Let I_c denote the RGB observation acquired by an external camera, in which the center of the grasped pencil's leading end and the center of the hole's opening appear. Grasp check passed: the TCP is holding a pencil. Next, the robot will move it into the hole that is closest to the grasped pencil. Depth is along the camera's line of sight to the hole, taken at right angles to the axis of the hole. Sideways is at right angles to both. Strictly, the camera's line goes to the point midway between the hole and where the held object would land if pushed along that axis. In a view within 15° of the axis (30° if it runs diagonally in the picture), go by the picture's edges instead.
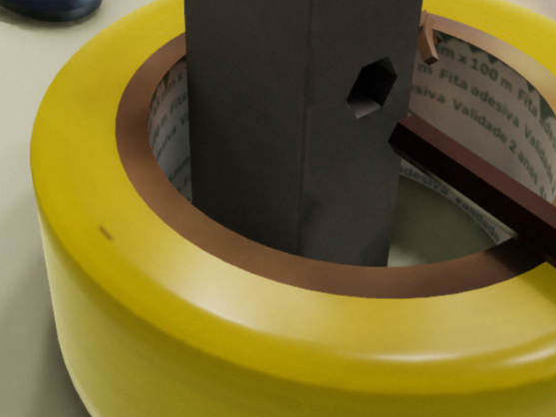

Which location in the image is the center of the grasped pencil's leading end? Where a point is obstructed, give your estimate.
(403, 132)
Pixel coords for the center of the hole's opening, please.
(372, 87)
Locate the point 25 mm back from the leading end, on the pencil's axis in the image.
(526, 217)
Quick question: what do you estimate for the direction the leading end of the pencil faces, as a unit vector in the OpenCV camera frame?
[-0.52, -0.43, 0.74]
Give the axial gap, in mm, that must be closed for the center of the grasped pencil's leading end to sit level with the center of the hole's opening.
8 mm
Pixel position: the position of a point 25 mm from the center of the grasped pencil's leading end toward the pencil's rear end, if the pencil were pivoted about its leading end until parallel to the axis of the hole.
(527, 218)
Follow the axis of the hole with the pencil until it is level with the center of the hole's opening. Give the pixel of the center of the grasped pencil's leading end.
(370, 110)
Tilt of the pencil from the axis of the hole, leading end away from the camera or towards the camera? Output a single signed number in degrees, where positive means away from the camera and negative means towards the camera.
1
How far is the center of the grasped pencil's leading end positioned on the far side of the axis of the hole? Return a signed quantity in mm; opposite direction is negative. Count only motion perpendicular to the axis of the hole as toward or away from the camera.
4
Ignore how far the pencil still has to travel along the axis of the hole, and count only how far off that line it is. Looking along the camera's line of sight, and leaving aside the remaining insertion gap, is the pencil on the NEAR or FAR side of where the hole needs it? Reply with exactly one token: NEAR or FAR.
FAR
